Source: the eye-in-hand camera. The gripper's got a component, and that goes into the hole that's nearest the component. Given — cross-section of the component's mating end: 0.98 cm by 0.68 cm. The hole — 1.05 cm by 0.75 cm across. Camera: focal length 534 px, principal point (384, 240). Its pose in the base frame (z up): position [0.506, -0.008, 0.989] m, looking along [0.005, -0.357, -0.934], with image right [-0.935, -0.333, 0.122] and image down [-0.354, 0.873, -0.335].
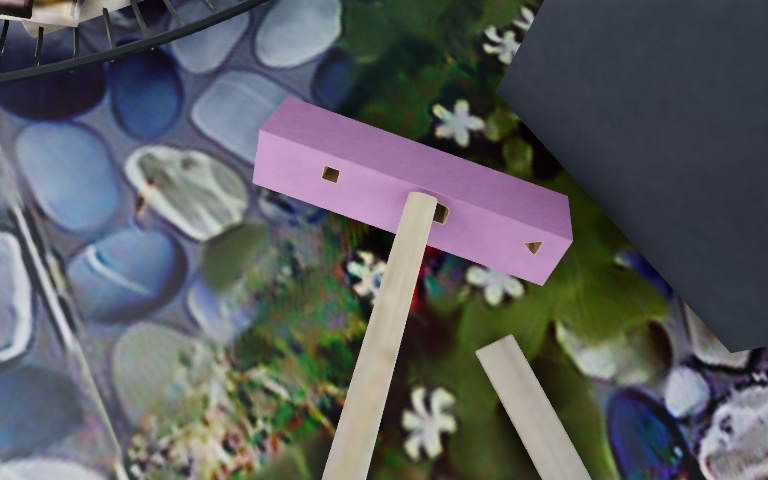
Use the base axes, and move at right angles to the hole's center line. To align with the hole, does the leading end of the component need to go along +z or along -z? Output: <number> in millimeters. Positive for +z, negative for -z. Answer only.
-4.1
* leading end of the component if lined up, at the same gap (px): (431, 214)
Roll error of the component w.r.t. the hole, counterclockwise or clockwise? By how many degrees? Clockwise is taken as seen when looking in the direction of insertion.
6° counterclockwise
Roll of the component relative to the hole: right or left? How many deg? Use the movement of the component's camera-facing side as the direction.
6° left
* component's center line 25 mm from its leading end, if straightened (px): (410, 245)
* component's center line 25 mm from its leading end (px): (406, 256)
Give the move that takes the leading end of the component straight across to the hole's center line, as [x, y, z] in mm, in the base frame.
[-4.7, 2.2, -4.1]
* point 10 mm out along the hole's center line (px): (428, 228)
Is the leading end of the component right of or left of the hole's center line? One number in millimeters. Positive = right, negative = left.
-4.1
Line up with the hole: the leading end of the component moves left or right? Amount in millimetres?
4.1 mm right
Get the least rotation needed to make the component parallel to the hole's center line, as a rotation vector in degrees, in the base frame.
[12, 1, -1]
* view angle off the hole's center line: 35°
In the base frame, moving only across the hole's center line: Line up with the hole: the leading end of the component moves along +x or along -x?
-x
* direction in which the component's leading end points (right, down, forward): [0.24, -0.75, 0.62]
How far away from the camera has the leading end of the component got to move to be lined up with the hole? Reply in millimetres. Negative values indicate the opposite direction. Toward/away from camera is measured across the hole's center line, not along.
5.2
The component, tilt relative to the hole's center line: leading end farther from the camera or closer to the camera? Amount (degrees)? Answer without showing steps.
12° closer
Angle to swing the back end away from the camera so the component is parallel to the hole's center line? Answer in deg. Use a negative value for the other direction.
-12
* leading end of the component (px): (422, 198)
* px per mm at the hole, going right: 3.0
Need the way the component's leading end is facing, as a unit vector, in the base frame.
[0.04, -0.95, -0.30]
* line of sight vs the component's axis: 46°
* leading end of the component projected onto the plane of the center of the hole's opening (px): (423, 195)
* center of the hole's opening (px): (432, 210)
